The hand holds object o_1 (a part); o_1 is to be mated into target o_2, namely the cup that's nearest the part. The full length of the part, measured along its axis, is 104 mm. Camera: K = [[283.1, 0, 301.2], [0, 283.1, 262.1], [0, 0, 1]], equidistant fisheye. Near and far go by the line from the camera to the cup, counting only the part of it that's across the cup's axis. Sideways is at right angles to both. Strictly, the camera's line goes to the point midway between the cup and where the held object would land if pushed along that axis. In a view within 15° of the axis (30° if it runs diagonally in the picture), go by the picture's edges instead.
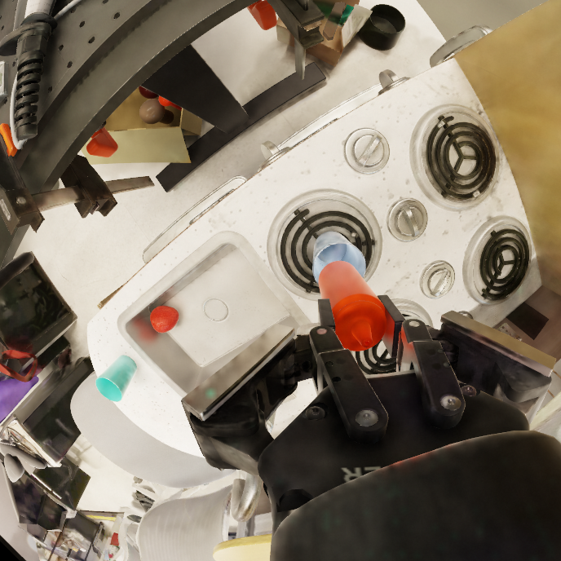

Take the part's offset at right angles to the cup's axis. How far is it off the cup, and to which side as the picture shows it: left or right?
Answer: 4.9 mm to the left
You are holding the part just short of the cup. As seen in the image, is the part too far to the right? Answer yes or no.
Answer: No
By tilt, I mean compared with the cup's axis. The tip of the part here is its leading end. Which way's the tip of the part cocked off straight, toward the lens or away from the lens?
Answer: Away
